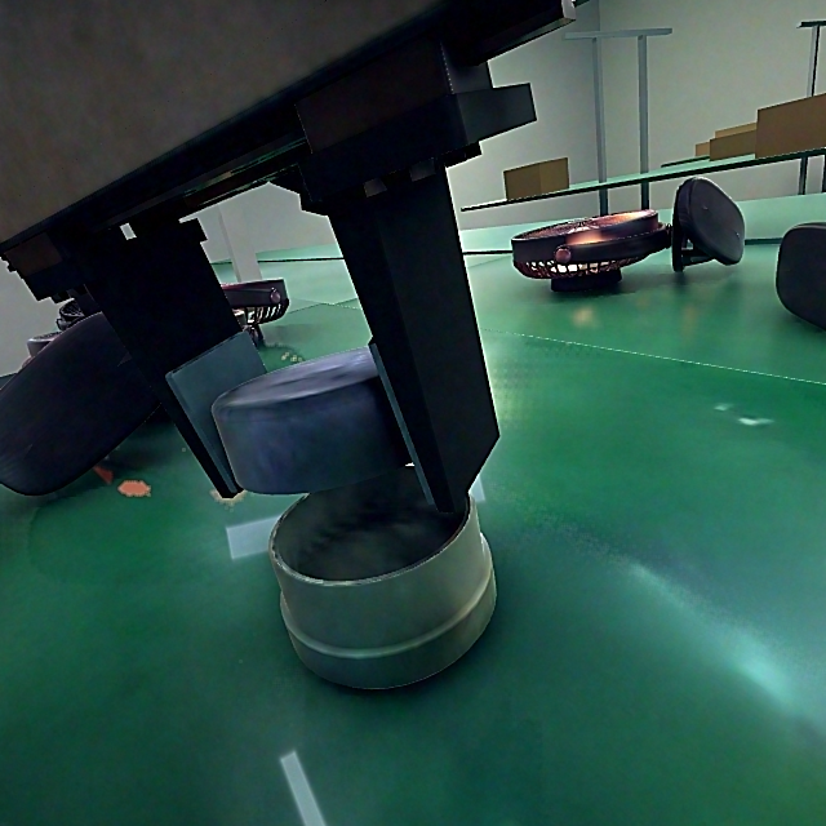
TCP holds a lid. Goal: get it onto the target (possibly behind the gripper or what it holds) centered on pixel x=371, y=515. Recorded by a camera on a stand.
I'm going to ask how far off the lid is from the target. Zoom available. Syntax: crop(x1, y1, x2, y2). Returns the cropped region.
crop(150, 300, 530, 680)
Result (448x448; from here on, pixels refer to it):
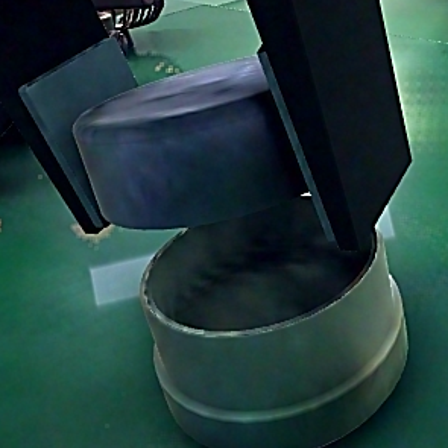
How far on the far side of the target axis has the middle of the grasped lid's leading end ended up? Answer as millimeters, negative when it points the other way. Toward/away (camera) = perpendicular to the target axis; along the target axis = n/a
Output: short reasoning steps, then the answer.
Lower end at (236,165), target at (261,254)
Gap along the axis ≈ 21.9 mm
Pushed straight on, it lands at (257,245)
Its miss has a component of 8.8 px to the far side
Scale that way ≈ 2.18 px/mm
Offset = 8.8 / 2.18 = 4.0 mm
So: 4.0
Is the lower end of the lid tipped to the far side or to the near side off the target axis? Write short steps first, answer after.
Lower end at (236,165)
20 mm back along its center line: (213,82)
If it were straight, that would be at (215,84)
The difference has a component of 2.6 px to the far side
At about 1.19 px/mm, that's 2.6 / 1.19 = 2.2 mm
Its back end leans asin(2.2 / 20) = 6° that way, so its lower end points to the near side
So: near side
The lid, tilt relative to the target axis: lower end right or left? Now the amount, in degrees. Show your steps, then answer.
Lower end at (236,165)
20 mm back along its center line: (213,82)
If it were straight, that would be at (215,84)
The difference has a component of 1.5 px left
At about 4.58 px/mm, that's 1.5 / 4.58 = 0.3 mm
Its back end leans asin(0.3 / 20) = 1° that way, so its lower end points right
So: 1° right
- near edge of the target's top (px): (281,332)
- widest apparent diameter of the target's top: 250 px
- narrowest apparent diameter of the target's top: 134 px
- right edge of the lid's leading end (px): (364,130)
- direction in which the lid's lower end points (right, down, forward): [0.22, 0.94, 0.27]
